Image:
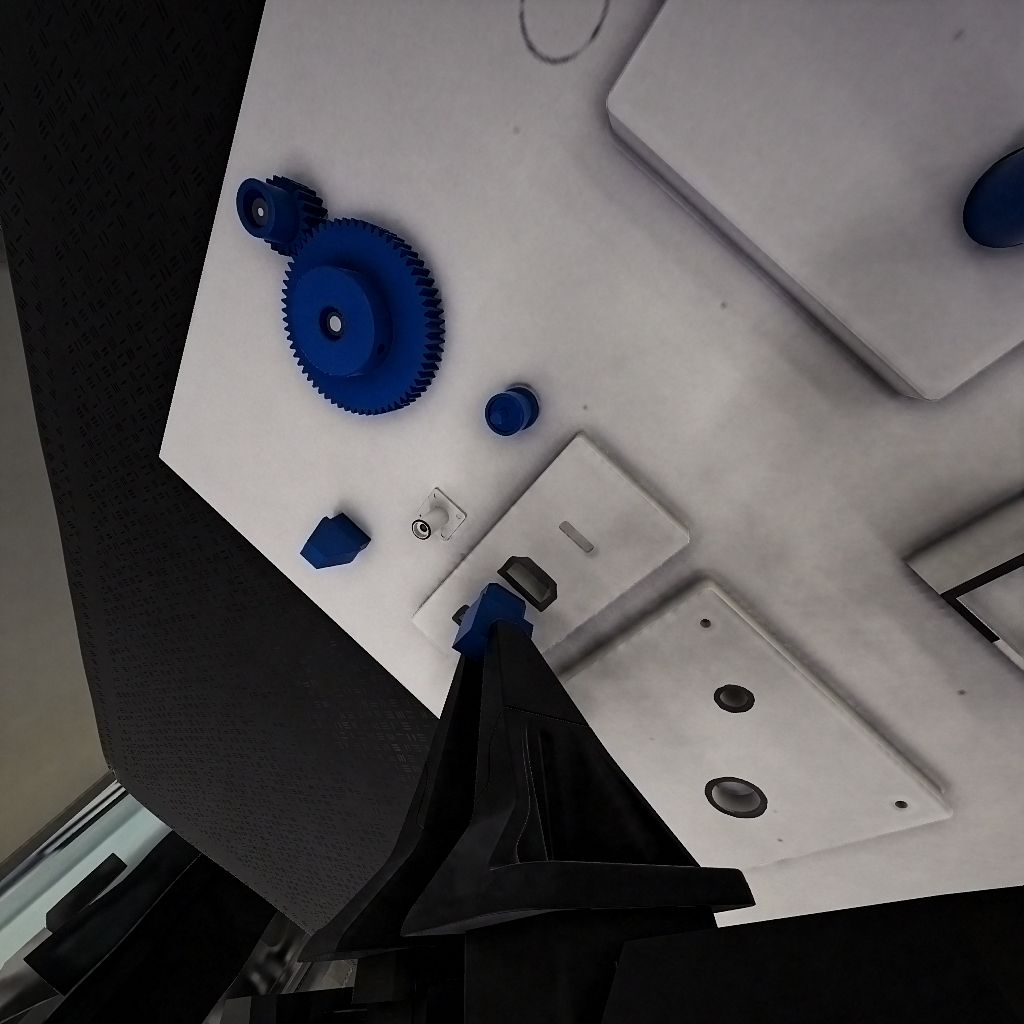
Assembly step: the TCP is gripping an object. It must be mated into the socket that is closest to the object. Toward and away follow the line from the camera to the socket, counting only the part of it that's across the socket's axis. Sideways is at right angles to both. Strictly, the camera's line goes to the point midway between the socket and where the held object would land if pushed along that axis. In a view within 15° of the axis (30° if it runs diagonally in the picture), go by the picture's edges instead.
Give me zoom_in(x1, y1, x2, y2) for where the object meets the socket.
zoom_in(470, 520, 580, 630)
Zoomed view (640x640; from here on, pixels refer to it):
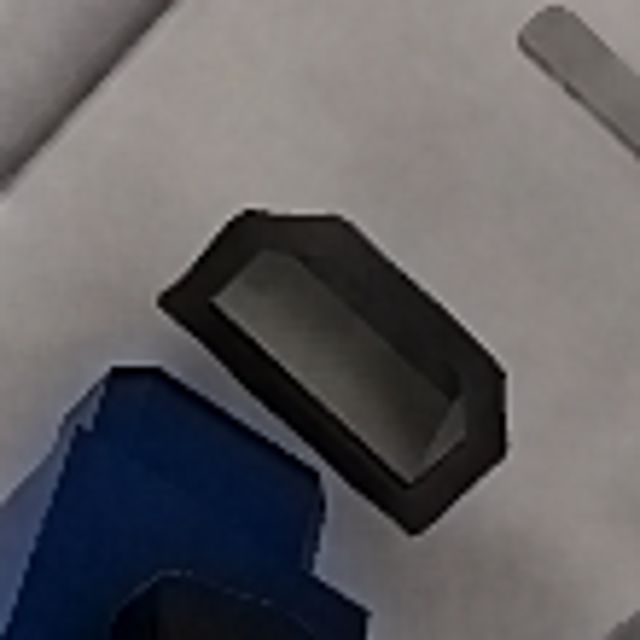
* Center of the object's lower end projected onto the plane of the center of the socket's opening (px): (266, 359)
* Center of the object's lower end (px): (203, 454)
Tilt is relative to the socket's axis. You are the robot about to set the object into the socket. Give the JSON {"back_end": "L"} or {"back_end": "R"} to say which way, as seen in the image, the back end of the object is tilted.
{"back_end": "R"}
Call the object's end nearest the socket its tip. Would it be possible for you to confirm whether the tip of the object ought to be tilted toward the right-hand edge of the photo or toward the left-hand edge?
It ought to be tilted toward the right-hand edge.
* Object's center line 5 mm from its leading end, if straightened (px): (174, 497)
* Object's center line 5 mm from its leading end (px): (188, 509)
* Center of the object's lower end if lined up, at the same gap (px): (292, 454)
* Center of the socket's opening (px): (350, 358)
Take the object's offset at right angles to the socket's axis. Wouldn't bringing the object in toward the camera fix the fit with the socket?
Yes
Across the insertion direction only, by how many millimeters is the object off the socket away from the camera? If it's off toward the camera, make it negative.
+3.9 mm
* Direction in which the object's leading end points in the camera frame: [0.18, -0.51, 0.84]
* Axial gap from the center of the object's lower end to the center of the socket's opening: 11.9 mm
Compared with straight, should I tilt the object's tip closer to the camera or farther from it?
Farther from the camera.
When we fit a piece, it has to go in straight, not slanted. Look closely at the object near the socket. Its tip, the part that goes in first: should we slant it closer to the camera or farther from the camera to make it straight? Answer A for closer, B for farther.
B
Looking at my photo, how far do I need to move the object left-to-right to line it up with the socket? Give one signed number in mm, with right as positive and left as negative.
+4.7 mm
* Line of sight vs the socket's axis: 36 deg
